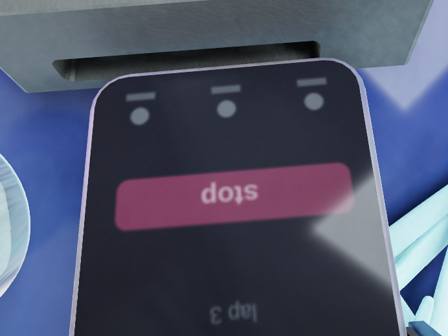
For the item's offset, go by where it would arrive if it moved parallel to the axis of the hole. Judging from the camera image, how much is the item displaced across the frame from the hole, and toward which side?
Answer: 11.6 mm toward the right
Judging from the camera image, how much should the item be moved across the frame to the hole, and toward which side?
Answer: 11.6 mm toward the left
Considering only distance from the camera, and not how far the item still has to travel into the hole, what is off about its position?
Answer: It is too close to the camera
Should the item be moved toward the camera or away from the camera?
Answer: away from the camera
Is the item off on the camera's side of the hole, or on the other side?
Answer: the camera's side
